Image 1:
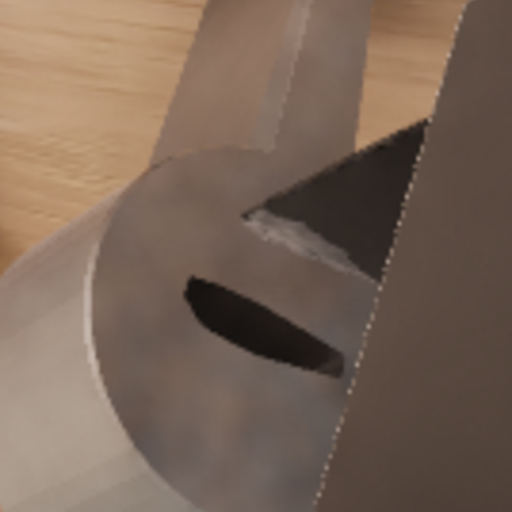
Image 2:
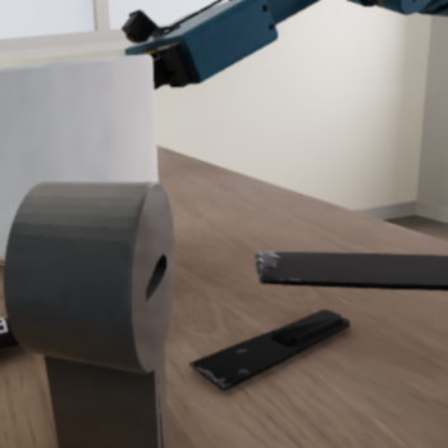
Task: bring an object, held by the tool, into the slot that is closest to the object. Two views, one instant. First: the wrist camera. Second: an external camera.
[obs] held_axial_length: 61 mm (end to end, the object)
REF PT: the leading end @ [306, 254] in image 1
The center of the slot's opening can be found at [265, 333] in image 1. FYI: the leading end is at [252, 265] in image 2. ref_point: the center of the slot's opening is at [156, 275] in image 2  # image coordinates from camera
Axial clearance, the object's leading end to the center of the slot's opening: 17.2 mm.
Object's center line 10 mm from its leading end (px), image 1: [371, 223]
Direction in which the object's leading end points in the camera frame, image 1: [-0.56, 0.38, 0.74]
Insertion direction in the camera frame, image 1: [-0.57, 0.43, 0.70]
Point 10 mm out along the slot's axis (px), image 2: [209, 280]
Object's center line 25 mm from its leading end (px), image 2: [411, 268]
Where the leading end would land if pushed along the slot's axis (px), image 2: [164, 258]
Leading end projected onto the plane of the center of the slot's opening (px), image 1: [202, 311]
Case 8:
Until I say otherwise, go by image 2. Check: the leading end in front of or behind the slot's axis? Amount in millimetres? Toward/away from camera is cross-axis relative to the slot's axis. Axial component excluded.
Behind, 5.9 mm
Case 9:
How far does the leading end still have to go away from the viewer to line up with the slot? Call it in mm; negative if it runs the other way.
-5.9
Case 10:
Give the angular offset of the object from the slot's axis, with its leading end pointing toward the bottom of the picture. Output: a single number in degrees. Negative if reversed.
3.4
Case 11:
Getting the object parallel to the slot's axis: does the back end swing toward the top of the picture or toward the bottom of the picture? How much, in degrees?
Down, 3.4°
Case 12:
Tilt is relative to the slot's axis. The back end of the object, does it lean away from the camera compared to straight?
No
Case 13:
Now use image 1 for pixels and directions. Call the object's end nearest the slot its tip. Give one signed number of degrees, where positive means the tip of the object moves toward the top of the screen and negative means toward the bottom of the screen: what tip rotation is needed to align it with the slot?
-2.5
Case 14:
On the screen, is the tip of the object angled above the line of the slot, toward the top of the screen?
Yes
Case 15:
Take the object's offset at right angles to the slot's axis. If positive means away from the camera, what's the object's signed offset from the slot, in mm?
-5.2 mm
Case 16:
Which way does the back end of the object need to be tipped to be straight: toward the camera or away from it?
The back end needs to be tipped away from the camera.
